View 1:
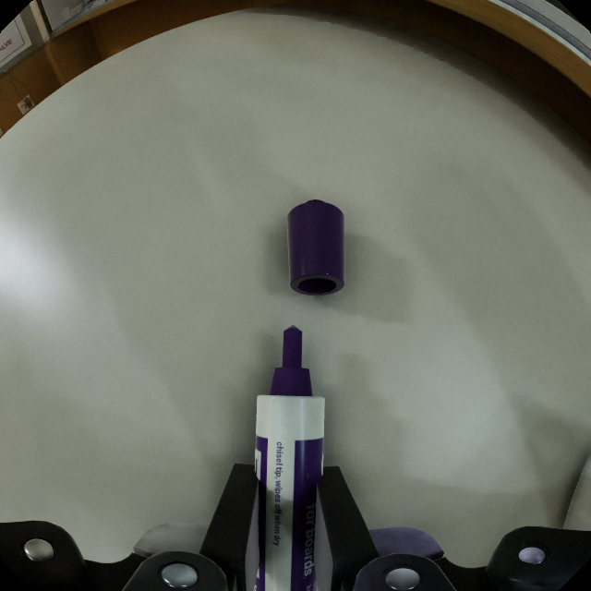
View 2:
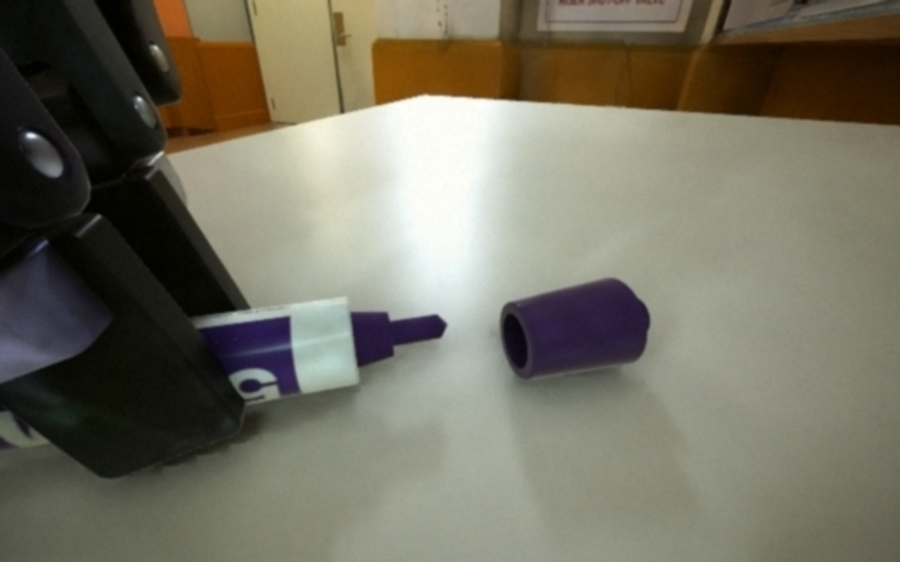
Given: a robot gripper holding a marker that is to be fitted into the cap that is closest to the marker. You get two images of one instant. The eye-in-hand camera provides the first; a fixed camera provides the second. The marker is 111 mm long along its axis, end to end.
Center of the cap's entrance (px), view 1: (317, 286)
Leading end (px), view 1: (293, 324)
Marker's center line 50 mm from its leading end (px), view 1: (287, 511)
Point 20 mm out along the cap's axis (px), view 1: (318, 355)
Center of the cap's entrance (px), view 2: (514, 340)
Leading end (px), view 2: (447, 324)
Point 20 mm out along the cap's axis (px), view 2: (418, 360)
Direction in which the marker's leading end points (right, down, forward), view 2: [0.96, -0.13, 0.25]
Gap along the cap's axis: 12.0 mm
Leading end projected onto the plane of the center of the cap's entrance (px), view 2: (501, 314)
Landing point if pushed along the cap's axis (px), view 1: (293, 283)

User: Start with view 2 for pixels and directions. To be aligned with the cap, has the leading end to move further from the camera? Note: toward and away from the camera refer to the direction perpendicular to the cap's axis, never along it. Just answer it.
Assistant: No

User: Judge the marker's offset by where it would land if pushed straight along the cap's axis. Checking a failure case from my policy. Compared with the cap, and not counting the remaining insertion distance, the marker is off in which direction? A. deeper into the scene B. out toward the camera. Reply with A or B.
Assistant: A

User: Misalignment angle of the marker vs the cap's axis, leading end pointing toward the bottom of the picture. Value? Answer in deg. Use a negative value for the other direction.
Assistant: 1

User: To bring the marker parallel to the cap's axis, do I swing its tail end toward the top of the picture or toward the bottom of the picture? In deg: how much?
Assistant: Down, 1°
